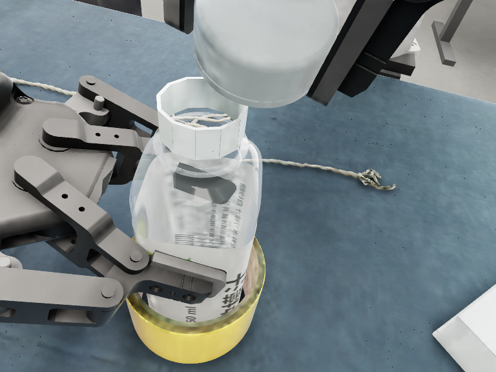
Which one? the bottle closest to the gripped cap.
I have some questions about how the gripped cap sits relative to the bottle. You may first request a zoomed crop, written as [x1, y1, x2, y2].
[70, 0, 370, 300]
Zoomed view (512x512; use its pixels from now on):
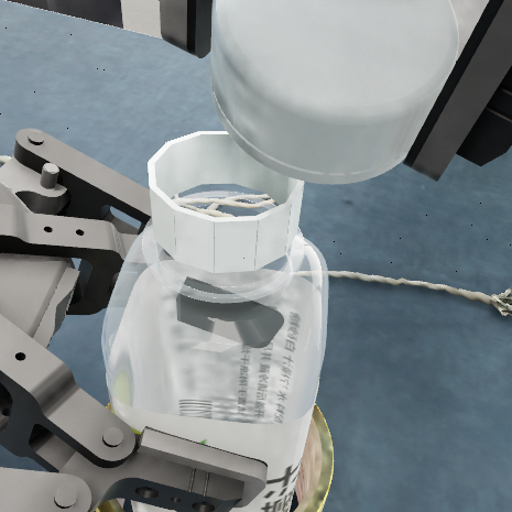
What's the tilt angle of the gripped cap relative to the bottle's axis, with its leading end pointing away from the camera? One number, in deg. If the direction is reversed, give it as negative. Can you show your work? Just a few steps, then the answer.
If it were straight, the gripped cap would be seen about 63° from end-on
It's seen about 42° from end-on
Its top leans 63 - 42 = 21° closer to the camera, so its leading end points farther from the camera
Answer: 21
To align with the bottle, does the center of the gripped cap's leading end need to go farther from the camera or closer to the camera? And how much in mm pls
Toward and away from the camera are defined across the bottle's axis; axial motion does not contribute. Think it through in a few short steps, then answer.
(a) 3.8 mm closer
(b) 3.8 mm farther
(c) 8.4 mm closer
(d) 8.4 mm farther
Leading end at [321, 90], bottle at [226, 172]
Gap along the axis ≈ 26.2 mm
Pushed straight on, it lands at [304, 203]
Its miss has a component of 23.0 px closer to the camera
Scale that way ≈ 2.74 px/mm
Offset = 23.0 / 2.74 = 8.4 mm
Answer: d
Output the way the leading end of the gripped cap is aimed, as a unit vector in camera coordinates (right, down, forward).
[-0.14, 0.34, 0.93]
